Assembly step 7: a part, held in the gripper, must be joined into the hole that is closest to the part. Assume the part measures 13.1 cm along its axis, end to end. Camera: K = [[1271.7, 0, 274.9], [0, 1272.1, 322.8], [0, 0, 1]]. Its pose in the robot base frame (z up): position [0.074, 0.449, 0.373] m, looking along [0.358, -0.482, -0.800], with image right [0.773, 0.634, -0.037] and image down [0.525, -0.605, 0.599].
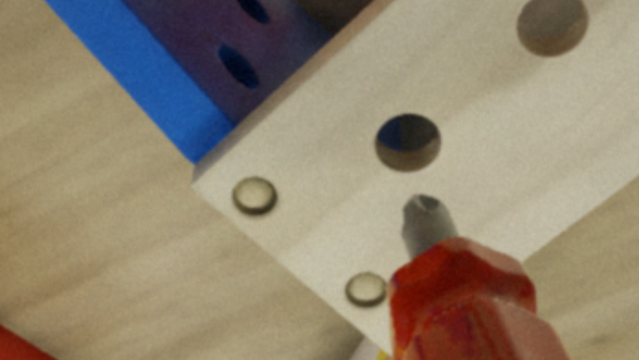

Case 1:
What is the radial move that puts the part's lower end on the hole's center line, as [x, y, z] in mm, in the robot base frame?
[1.2, -2.1, 0.0]

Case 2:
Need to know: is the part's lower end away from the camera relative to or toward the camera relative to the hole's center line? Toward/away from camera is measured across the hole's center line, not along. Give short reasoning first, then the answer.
Leading end at (417, 202), hole at (408, 143)
Gap along the axis ≈ 29.1 mm
Pushed straight in, it lands at (410, 134)
Its miss has a component of 9.0 px toward the camera
Scale that way ≈ 3.96 px/mm
Offset = 9.0 / 3.96 = 2.3 mm
Answer: toward

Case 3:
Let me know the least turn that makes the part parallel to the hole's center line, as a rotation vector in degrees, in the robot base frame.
[12, 5, 0]

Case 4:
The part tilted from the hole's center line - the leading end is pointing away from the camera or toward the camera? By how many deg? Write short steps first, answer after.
Leading end at (417, 202)
50 mm back along its center line: (454, 299)
If it were straight, that would be at (432, 353)
The difference has a component of 47.3 px toward the camera
At about 4.66 px/mm, that's 47.3 / 4.66 = 10.2 mm
Its rear end leans asin(10.2 / 50) = 12° that way, so its leading end points away from the camera
Answer: 12° away

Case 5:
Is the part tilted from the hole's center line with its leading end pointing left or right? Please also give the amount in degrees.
5° left

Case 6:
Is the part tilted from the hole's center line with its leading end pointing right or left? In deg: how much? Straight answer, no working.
5° left

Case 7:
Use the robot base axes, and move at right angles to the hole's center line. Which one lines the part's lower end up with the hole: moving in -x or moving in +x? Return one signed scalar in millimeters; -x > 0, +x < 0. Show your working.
Move right ≈ -0.7 mm, along [0.67, 0.74, 0.00]
Move away from the camera ≈ 2.3 mm, along [0.74, -0.67, 0.00]
x: -0.7 × 0.67 + 2.3 × 0.74 = 1.2 mm
Answer: -1.2

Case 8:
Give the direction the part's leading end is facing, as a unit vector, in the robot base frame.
[0.09, -0.20, -0.98]

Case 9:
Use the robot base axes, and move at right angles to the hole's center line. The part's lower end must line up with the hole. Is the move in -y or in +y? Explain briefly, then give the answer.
Move right ≈ -0.7 mm, along [0.67, 0.74, 0.00]
Move away from the camera ≈ 2.3 mm, along [0.74, -0.67, 0.00]
y: -0.7 × 0.74 + 2.3 × -0.67 = -2.1 mm
Answer: -y

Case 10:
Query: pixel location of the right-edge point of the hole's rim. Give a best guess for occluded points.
(441, 139)

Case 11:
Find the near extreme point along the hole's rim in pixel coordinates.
(405, 114)

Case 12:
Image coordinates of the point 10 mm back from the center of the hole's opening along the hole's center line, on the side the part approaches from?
(410, 166)

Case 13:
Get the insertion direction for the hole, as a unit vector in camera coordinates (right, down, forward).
[0.04, -0.60, 0.80]

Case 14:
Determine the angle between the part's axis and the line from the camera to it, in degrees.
21

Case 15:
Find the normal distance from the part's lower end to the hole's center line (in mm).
2.4
